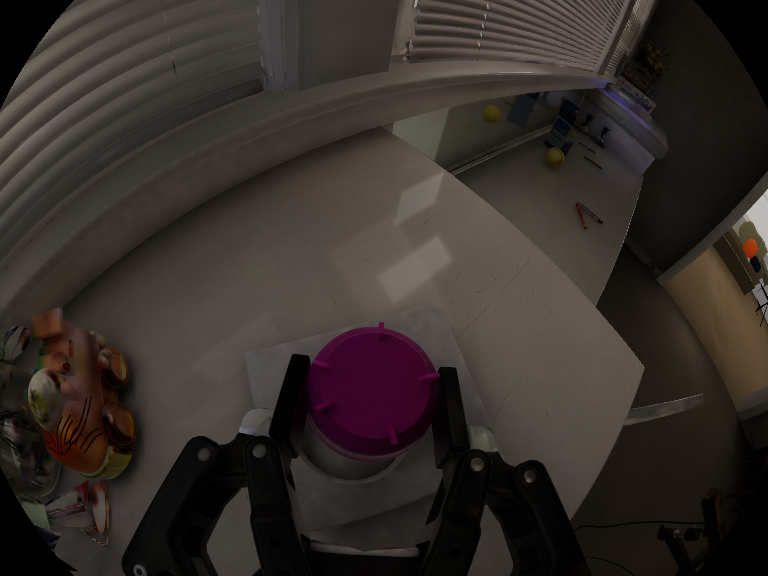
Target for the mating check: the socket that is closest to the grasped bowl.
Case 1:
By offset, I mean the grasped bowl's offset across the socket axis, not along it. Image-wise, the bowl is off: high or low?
High

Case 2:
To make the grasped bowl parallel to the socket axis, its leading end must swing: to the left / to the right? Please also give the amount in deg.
1 degree left

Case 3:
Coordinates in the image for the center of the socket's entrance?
[351, 426]

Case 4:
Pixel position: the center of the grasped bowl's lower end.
[370, 397]

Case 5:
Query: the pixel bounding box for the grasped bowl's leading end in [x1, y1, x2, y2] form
[305, 337, 434, 462]

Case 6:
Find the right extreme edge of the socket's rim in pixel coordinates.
[411, 426]

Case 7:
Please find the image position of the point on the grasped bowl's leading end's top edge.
[371, 337]

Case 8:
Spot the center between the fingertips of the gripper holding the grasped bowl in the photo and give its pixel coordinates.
[373, 368]

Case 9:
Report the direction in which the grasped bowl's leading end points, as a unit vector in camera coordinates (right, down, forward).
[-0.10, 0.51, 0.86]

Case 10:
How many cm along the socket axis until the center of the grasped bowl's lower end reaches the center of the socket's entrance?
Can't tell exactly from nearly end-on: roughly 1.20 to 2.90 cm. A look from the side would help.

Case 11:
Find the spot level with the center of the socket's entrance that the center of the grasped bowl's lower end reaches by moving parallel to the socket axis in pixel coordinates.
[367, 403]
